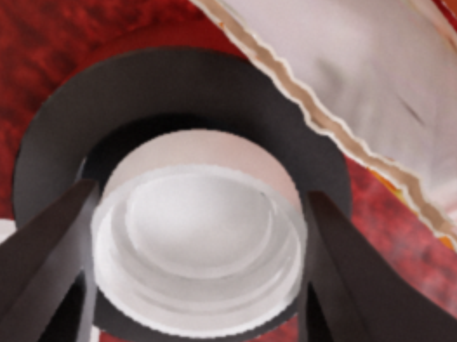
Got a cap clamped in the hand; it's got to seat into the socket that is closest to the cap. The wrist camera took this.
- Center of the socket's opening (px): (178, 215)
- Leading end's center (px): (201, 210)
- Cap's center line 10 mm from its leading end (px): (198, 245)
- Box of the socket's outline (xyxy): [71, 113, 288, 305]
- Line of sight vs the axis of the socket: 26 degrees
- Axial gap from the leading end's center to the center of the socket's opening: 3.0 mm
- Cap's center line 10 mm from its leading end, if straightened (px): (199, 237)
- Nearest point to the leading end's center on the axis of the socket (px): (177, 222)
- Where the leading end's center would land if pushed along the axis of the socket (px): (202, 203)
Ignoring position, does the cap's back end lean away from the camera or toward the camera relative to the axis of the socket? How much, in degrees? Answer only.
Away, 9 degrees
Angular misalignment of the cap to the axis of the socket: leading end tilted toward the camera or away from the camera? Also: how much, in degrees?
Toward, 9 degrees
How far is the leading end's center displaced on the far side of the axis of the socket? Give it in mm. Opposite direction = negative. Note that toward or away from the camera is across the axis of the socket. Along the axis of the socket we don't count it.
-2.9
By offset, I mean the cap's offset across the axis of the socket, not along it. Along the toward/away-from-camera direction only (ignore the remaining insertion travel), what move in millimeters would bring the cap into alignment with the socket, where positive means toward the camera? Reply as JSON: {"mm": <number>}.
{"mm": -2.9}
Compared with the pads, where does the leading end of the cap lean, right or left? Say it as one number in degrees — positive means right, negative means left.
0
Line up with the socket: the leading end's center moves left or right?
Left
